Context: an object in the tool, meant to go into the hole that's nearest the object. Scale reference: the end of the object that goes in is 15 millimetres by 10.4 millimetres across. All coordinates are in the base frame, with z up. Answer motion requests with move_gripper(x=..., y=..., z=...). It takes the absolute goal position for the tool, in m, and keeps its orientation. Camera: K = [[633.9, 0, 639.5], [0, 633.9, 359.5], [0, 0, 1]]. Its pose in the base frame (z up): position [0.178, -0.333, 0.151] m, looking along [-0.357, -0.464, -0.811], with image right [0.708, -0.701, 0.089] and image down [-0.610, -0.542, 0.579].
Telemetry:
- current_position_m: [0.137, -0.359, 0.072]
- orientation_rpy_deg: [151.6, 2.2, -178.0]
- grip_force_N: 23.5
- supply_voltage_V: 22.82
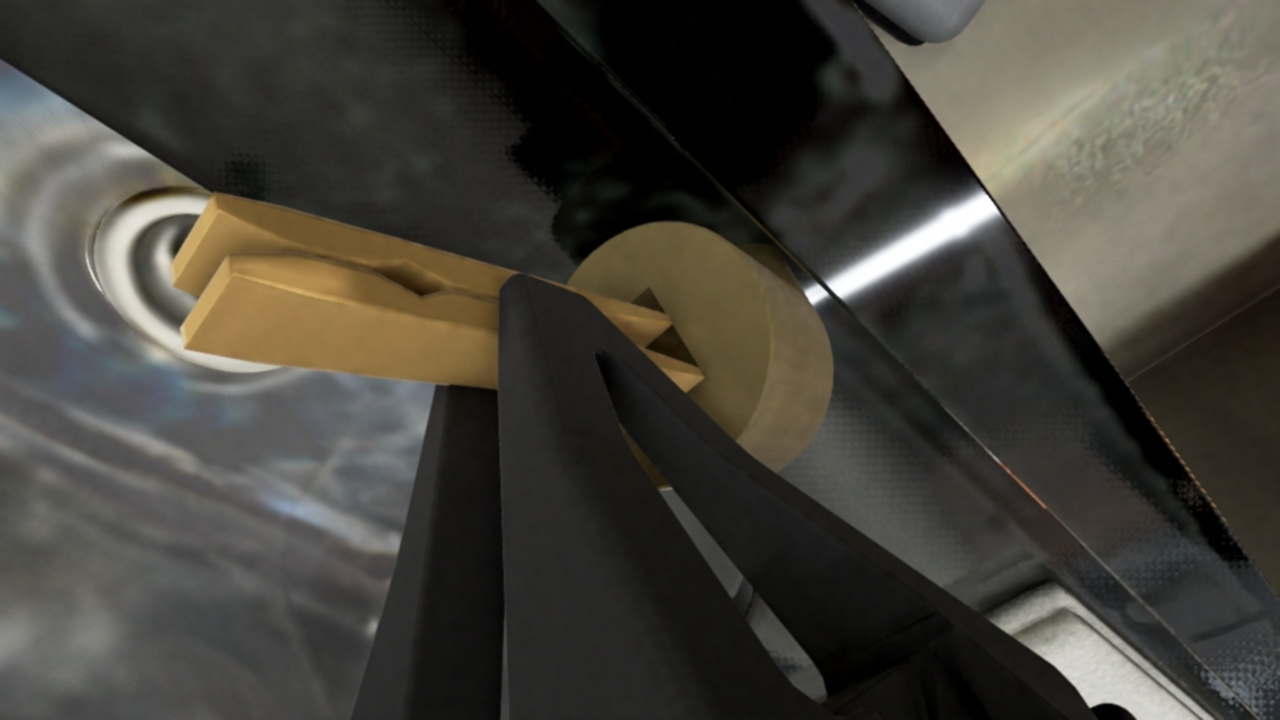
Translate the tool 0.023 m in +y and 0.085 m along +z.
move_gripper(x=0.137, y=-0.336, z=0.157)
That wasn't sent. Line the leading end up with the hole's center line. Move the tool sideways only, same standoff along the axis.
move_gripper(x=0.134, y=-0.356, z=0.068)
